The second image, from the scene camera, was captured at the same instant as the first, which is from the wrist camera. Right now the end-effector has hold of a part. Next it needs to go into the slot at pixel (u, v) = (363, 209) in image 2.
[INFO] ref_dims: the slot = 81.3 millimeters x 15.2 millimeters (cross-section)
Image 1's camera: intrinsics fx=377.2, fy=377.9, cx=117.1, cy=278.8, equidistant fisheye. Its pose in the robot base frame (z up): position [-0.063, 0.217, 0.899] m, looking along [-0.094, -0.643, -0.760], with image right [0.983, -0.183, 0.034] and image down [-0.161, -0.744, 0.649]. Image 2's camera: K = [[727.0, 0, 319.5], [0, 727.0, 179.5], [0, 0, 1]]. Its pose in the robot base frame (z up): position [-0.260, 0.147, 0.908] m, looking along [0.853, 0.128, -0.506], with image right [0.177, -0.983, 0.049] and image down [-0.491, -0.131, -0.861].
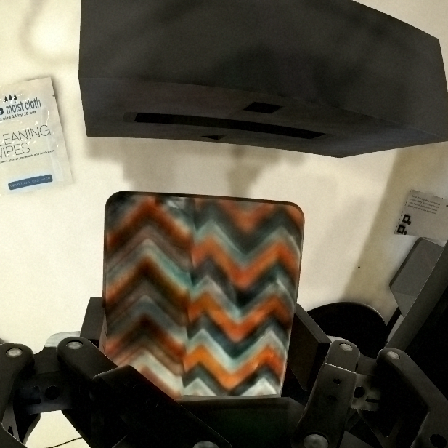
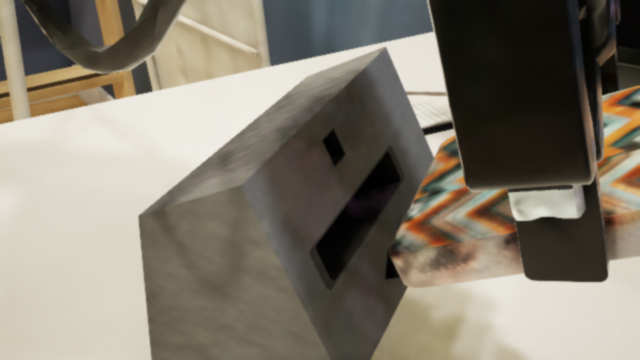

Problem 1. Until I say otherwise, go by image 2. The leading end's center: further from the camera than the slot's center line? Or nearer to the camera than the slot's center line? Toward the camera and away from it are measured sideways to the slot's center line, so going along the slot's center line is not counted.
nearer

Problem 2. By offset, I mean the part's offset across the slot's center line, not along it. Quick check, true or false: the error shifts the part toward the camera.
True

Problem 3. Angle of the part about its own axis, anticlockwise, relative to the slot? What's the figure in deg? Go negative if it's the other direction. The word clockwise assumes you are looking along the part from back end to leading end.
+5
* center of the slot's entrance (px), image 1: (234, 124)

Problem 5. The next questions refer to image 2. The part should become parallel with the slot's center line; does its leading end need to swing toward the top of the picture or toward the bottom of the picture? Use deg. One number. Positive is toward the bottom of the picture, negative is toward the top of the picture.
+1
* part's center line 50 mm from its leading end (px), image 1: (200, 318)
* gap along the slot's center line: 29.9 mm
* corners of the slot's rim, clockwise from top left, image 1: (137, 112), (327, 133), (309, 139), (133, 122)
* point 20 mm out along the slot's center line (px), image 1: (235, 172)
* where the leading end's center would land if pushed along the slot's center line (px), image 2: (353, 223)
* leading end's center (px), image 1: (207, 195)
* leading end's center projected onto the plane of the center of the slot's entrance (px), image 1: (207, 122)
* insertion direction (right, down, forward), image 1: [0.01, -0.98, -0.18]
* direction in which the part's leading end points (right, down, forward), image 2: [-0.82, 0.21, 0.53]
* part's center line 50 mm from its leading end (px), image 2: (562, 177)
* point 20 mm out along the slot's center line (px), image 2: (408, 198)
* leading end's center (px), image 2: (423, 206)
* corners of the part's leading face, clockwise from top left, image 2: (440, 139), (454, 170), (402, 289), (384, 253)

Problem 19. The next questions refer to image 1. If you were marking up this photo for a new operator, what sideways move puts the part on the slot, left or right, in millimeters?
Right, 10.9 mm

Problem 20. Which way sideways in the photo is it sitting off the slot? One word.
left

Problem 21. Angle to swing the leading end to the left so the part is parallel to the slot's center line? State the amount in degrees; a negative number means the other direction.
+1
